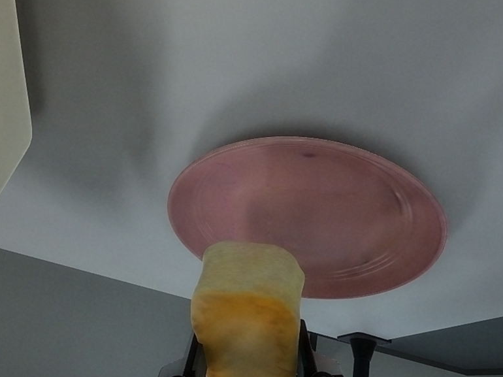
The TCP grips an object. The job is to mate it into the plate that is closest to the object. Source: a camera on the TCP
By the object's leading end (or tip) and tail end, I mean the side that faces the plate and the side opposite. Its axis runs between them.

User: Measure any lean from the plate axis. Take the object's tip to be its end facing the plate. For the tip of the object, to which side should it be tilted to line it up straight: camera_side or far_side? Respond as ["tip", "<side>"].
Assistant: ["tip", "camera_side"]

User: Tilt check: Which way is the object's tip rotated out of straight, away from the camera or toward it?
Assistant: The tip is rotated 27° away from the camera.

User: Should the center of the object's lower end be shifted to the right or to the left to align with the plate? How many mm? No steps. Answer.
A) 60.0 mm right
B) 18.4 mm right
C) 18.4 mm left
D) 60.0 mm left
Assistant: B

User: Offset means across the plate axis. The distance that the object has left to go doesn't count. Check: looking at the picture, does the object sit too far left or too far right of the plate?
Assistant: Too far left

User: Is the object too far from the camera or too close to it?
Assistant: Too close to the camera, by 12.6 mm.
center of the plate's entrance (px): (292,251)
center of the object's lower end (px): (255,311)
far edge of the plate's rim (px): (281,293)
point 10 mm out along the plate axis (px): (290,262)
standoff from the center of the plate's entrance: 57.6 mm
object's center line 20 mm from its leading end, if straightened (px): (248,340)
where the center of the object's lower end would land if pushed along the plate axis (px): (271,238)
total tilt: 27°
